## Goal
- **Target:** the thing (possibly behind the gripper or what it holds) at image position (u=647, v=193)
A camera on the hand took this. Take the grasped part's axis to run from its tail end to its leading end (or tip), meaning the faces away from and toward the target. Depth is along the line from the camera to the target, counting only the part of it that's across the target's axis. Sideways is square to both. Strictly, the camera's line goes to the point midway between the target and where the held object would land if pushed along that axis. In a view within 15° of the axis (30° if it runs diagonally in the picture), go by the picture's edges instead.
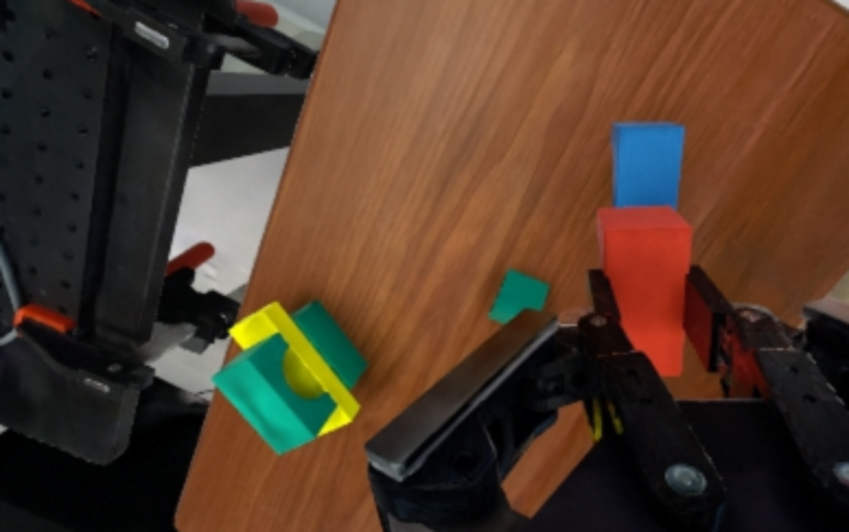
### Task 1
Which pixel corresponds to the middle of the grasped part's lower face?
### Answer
(631, 275)
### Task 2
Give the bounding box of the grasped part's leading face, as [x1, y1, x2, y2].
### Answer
[596, 204, 671, 337]
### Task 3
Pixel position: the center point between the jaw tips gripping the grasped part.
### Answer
(640, 290)
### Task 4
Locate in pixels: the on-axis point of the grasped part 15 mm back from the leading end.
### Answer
(638, 290)
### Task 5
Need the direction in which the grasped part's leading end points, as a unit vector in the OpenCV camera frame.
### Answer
[0.06, -0.35, 0.93]
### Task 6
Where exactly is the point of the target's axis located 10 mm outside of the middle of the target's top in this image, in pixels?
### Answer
(651, 198)
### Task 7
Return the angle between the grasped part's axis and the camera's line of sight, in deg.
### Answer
25°
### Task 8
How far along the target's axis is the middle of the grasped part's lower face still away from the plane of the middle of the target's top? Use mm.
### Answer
Hard to tell at this size: probably 25 to 47 mm. A closer look would settle it.
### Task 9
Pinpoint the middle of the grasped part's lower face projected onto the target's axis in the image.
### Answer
(661, 210)
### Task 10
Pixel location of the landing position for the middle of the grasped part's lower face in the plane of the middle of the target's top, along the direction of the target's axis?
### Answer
(621, 250)
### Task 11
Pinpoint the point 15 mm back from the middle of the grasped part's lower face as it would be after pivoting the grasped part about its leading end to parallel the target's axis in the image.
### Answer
(637, 290)
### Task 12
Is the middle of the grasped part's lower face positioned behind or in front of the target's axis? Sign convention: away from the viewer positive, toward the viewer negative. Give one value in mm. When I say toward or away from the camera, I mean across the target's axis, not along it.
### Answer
19
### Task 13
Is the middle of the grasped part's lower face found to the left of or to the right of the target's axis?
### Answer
Left
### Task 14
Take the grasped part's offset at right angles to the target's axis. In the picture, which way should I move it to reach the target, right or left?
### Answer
right
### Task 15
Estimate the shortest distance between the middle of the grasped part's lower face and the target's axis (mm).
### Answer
30 mm
